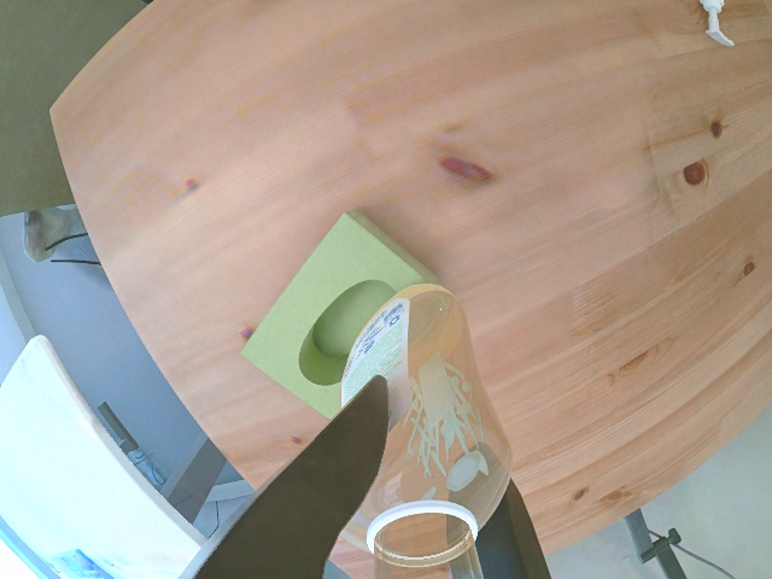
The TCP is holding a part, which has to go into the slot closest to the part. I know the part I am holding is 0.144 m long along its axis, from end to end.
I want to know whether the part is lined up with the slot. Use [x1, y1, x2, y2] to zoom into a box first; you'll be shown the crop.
[190, 149, 620, 579]
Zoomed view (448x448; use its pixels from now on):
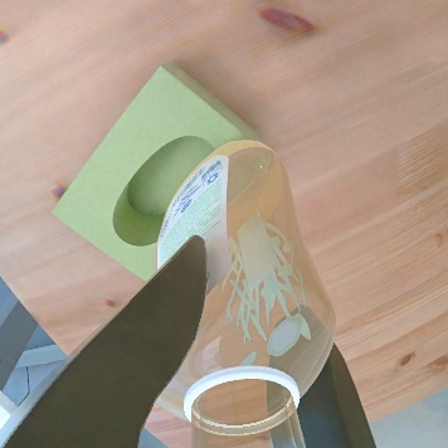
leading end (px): (216,195)
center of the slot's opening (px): (162,195)
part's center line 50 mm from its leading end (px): (222,239)
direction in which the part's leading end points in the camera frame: [-0.02, -0.23, 0.97]
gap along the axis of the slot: 5 mm
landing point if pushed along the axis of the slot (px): (215,191)
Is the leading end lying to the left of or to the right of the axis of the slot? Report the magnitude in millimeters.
right, 28 mm
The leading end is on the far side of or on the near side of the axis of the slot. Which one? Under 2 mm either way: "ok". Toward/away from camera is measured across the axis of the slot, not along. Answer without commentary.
near side
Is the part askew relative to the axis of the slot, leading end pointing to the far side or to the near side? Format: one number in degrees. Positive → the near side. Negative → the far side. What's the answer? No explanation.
-3
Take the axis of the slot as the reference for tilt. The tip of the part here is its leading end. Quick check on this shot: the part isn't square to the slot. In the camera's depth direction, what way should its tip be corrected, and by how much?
Toward the camera, 3°
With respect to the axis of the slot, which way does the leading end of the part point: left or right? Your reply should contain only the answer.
left
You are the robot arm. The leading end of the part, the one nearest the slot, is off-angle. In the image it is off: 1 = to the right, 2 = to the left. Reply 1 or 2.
2
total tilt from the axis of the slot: 4 degrees
